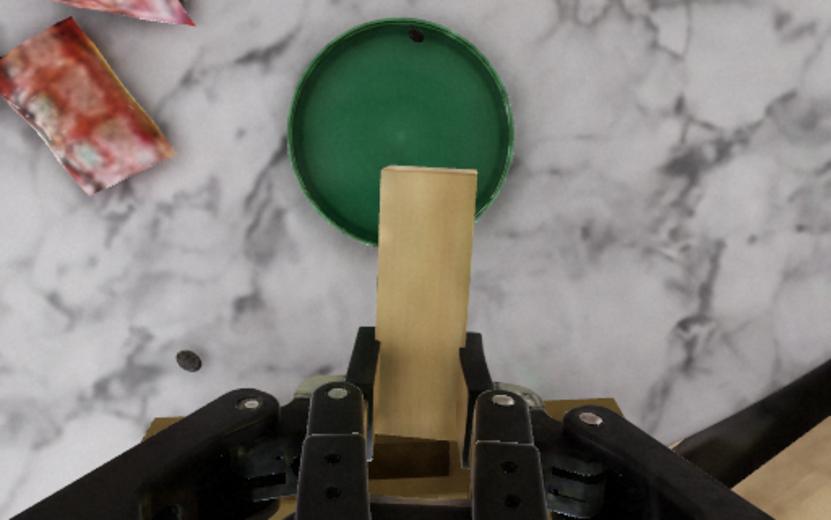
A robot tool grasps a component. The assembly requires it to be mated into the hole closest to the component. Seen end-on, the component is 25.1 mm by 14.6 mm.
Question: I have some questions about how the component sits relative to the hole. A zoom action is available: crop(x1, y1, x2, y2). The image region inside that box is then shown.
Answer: crop(180, 60, 640, 520)
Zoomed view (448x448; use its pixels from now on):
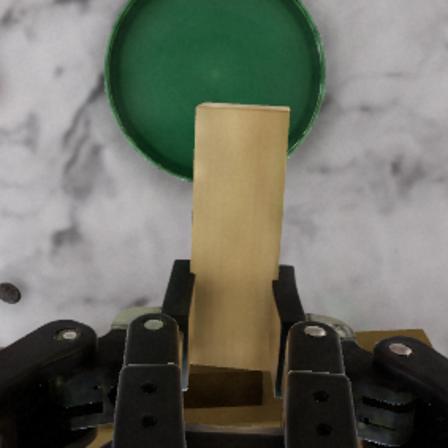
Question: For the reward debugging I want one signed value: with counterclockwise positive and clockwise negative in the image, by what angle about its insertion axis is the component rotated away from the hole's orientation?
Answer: -8°
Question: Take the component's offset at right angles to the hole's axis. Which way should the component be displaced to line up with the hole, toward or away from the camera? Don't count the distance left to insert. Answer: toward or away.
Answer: toward
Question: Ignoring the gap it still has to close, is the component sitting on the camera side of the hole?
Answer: No
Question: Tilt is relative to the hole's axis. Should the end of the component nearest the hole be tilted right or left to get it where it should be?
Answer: right
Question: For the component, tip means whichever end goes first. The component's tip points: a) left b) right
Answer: a
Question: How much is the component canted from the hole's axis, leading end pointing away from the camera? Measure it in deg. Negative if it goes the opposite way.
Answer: -9
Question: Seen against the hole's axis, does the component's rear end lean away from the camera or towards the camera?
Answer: Away
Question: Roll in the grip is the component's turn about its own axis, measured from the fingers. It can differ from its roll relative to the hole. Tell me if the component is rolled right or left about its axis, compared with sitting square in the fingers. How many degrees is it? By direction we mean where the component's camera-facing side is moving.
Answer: 6° left
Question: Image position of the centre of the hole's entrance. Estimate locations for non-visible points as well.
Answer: [221, 389]
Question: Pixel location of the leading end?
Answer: [231, 356]
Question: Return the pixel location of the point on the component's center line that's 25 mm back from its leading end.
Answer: [235, 279]
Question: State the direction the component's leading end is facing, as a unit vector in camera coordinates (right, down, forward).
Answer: [-0.05, 0.97, 0.22]
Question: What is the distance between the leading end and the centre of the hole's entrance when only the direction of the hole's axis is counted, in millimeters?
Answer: 10.1
